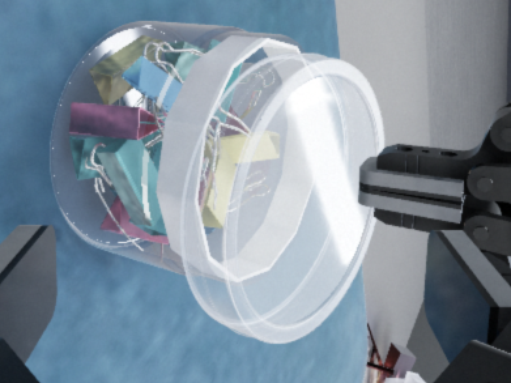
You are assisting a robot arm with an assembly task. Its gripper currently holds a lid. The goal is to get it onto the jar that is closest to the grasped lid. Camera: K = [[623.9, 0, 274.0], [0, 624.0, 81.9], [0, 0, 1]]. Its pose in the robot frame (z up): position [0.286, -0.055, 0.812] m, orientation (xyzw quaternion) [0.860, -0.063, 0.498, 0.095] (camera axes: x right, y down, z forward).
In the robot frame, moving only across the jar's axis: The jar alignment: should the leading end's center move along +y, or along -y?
+y
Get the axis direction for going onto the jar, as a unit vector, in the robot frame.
[0.00, 0.00, -1.00]
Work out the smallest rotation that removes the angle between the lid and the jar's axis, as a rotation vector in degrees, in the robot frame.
[0, 7, 0]
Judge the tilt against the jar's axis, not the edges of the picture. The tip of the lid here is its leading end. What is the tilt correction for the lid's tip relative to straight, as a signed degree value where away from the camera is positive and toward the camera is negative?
-7°
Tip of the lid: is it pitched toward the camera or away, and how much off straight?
Away, 7°
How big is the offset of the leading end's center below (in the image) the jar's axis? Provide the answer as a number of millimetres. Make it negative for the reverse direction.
10
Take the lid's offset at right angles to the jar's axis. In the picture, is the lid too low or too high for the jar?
It's too low in the picture.
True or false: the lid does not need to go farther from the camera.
False
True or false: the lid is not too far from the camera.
True
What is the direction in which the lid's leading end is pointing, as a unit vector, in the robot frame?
[0.13, -0.01, -0.99]
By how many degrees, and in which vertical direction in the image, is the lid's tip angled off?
3° up
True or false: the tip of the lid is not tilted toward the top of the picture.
False
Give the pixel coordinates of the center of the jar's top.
[268, 158]
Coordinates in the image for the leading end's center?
[277, 188]
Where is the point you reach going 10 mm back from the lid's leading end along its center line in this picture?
[299, 194]
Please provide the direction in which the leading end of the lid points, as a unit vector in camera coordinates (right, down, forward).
[-0.80, -0.12, 0.59]
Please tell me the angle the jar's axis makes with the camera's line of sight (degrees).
61
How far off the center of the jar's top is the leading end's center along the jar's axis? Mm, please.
7 mm
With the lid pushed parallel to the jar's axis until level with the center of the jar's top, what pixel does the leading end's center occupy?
[260, 184]
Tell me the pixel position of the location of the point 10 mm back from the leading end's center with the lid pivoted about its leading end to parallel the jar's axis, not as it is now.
[300, 193]
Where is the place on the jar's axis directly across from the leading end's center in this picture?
[285, 162]
